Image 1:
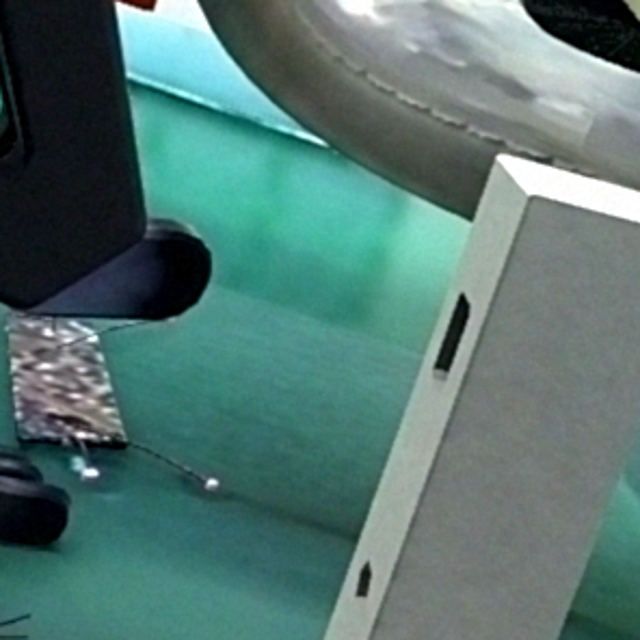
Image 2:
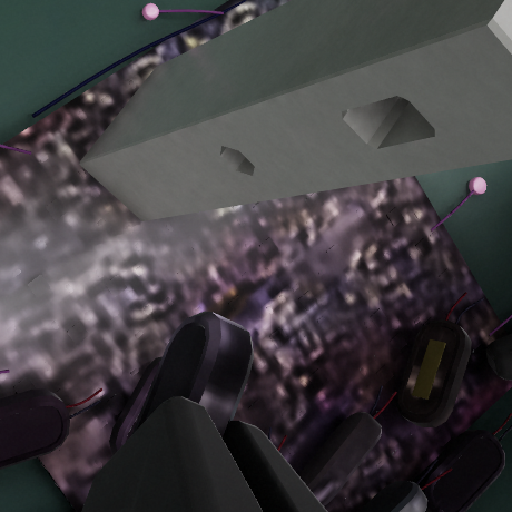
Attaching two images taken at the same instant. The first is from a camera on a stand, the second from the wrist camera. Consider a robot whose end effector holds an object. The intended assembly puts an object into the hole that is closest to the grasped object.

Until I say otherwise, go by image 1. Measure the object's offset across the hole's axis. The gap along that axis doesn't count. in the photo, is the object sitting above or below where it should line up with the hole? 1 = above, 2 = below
1
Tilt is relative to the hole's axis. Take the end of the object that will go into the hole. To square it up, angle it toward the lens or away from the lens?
Toward the lens
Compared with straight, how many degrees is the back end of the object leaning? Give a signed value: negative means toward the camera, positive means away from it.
-14.4°
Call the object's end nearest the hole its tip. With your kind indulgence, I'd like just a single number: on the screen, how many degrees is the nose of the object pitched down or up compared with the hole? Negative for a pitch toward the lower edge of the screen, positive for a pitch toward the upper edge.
+8.0°
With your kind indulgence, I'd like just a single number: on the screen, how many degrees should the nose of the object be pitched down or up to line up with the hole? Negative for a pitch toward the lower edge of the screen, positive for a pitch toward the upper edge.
-8.0°
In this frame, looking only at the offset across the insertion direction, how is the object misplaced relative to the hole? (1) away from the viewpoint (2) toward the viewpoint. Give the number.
1
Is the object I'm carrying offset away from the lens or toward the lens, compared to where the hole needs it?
It's offset away from the lens.
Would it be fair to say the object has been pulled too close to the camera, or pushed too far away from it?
pushed
